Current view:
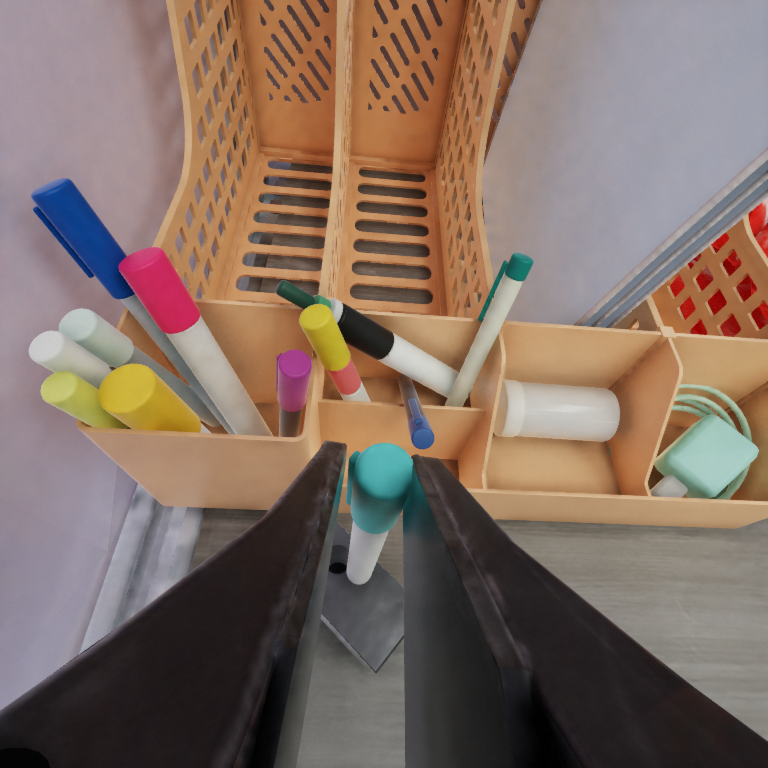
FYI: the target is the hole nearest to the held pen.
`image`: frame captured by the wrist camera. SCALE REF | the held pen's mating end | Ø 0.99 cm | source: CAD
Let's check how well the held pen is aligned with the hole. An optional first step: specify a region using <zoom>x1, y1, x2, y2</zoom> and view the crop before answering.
<zoom>300, 500, 420, 620</zoom>
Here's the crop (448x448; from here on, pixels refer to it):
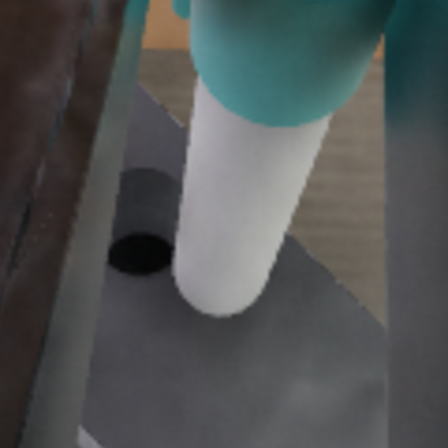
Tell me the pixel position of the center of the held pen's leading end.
(220, 266)
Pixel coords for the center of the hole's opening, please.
(141, 220)
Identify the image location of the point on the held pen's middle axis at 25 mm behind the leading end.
(233, 216)
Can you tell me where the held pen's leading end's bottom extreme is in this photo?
(219, 317)
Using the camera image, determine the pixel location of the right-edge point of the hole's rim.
(192, 221)
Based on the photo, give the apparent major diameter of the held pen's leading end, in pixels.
101
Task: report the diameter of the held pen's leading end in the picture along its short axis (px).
94
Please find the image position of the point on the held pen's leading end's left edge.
(173, 265)
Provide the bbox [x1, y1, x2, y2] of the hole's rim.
[89, 167, 192, 275]
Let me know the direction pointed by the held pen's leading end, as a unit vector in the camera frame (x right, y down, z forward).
[-0.10, 0.54, 0.84]
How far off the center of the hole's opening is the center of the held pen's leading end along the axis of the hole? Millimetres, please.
Hard to tell from nearly end-on: probably 0 to 17 mm. A side view would help.
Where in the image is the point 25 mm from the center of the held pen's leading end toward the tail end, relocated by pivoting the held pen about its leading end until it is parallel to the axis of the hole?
(232, 219)
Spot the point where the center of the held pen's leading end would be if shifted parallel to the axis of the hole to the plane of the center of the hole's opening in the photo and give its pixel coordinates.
(218, 274)
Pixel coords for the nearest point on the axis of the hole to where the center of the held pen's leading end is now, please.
(141, 211)
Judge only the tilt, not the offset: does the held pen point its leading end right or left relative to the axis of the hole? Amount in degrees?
0°
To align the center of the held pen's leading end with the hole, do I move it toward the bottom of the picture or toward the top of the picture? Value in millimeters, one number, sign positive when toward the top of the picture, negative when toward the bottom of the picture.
5.4
